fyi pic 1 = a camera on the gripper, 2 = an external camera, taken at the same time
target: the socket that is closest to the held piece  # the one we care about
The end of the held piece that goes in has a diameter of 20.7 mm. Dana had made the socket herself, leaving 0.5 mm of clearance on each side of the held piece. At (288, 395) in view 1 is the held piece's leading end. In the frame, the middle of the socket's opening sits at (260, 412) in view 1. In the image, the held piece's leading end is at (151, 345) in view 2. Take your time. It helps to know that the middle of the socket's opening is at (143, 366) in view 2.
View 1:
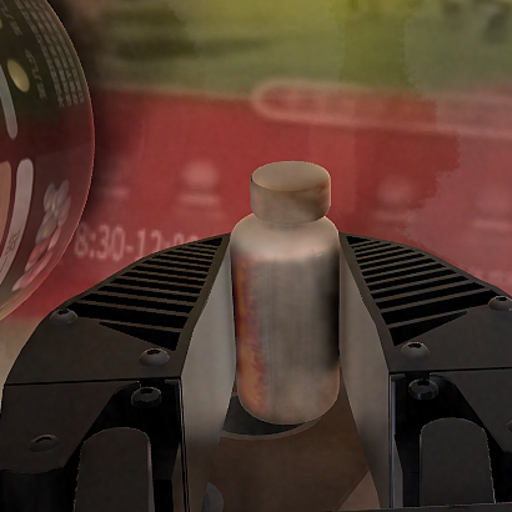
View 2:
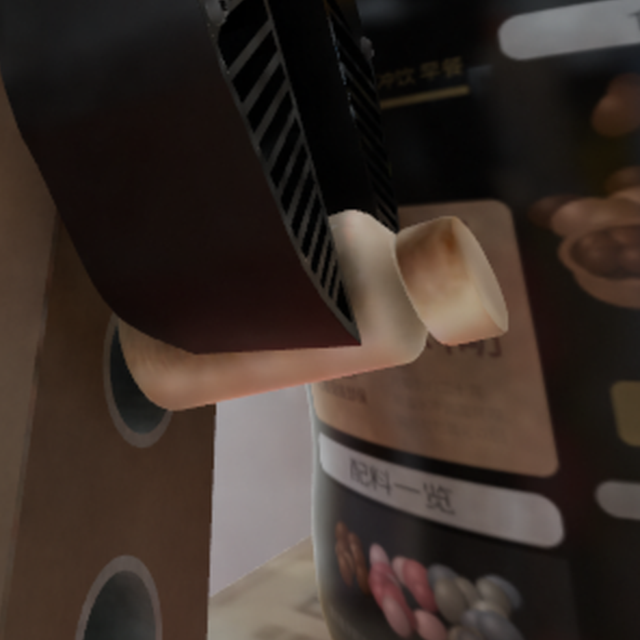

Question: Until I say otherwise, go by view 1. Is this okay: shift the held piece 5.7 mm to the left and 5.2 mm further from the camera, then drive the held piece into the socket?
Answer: Not yet. Swing the held piece's back end 14.4° further from the camera, pivoting on its leading end. Then make that move, and slide it straight in.
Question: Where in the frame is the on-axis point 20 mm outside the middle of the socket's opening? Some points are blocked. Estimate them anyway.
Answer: (258, 320)
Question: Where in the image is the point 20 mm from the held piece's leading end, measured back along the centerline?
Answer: (286, 310)
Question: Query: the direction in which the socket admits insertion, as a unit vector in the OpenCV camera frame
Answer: [0.01, 0.99, 0.12]
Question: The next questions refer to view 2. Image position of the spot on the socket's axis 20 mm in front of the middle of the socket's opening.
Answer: (258, 372)
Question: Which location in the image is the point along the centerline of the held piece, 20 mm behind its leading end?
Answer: (265, 315)
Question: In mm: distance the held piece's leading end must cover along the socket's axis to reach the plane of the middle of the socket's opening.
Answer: 5.6 mm
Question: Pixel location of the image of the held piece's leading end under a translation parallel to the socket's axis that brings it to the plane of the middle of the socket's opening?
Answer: (122, 344)
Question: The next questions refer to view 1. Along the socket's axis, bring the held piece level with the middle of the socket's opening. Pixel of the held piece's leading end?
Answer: (288, 421)
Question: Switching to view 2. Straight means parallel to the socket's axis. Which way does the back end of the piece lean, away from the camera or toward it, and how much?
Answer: Toward the camera, 3.7 degrees.
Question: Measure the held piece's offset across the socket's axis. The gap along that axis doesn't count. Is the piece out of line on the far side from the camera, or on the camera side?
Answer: On the camera side, 7.0 mm.
